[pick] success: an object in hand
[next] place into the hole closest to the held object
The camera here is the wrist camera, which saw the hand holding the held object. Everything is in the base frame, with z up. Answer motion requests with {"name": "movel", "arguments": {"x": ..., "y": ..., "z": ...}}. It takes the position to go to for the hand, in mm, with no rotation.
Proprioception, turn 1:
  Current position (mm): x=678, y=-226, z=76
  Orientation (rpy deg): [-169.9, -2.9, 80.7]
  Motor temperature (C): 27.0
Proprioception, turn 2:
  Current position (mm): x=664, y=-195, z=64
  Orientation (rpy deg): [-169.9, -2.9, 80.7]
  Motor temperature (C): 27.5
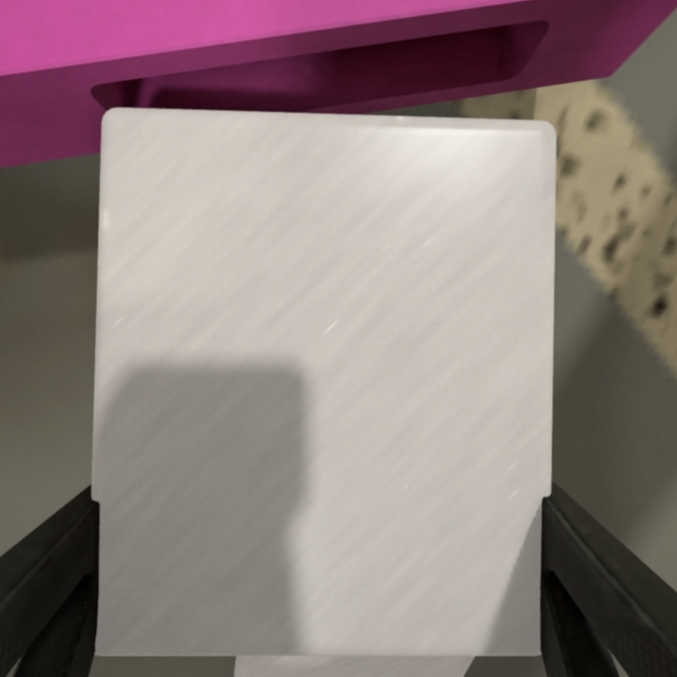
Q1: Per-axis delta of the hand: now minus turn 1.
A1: x=-14, y=31, z=-12
